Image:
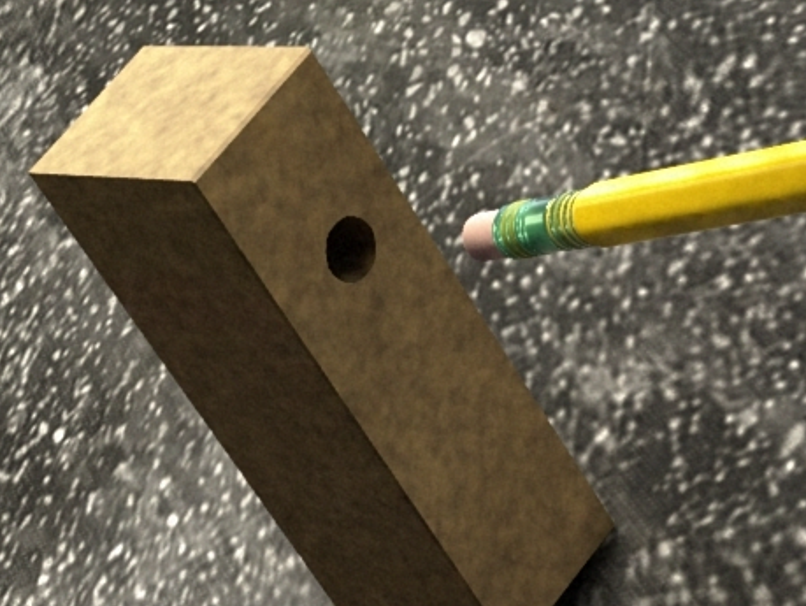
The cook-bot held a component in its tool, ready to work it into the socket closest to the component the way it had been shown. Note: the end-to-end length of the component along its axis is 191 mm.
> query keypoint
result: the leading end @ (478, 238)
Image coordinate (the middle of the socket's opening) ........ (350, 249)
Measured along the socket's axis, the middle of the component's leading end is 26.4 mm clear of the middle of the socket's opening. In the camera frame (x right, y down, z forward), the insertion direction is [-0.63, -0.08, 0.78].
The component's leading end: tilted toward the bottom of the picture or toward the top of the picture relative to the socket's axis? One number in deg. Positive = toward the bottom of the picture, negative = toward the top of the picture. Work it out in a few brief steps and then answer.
Leading end at (478, 238)
50 mm back along its center line: (736, 189)
If it were straight, that would be at (773, 257)
The difference has a component of 64.5 px toward the top of the picture
At about 8.61 px/mm, that's 64.5 / 8.61 = 7.5 mm
Its tail end leans asin(7.5 / 50) = 9° that way, so its leading end points toward the bottom of the picture
Answer: 9
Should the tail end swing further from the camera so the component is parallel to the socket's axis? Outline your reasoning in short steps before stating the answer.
Leading end at (478, 238)
50 mm back along its center line: (736, 189)
If it were straight, that would be at (773, 257)
The difference has a component of 36.4 px nearer to the camera
At about 5.82 px/mm, that's 36.4 / 5.82 = 6.3 mm
Its tail end leans asin(6.3 / 50) = 7° that way, so its leading end points further from the camera
Answer: yes
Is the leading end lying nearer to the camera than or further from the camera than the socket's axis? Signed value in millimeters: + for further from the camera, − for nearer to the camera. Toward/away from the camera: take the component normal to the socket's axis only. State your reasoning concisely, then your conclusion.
Leading end at (478, 238), socket at (350, 249)
Gap along the axis ≈ 26.4 mm
Pushed straight in, it lands at (342, 229)
Its miss has a component of 9.5 px nearer to the camera
Scale that way ≈ 5.6 px/mm
Offset = 9.5 / 5.6 = 1.7 mm
Answer: -1.7
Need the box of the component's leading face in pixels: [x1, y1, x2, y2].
[459, 214, 498, 262]
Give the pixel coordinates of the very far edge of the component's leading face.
(498, 239)
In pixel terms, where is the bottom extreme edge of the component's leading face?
(479, 262)
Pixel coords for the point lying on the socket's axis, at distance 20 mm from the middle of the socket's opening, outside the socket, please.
(452, 256)
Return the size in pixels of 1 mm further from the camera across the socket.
5.6
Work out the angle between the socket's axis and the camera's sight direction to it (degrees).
41°
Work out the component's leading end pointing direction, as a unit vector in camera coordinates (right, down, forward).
[-0.53, 0.07, 0.85]
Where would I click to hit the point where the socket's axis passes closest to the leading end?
(487, 259)
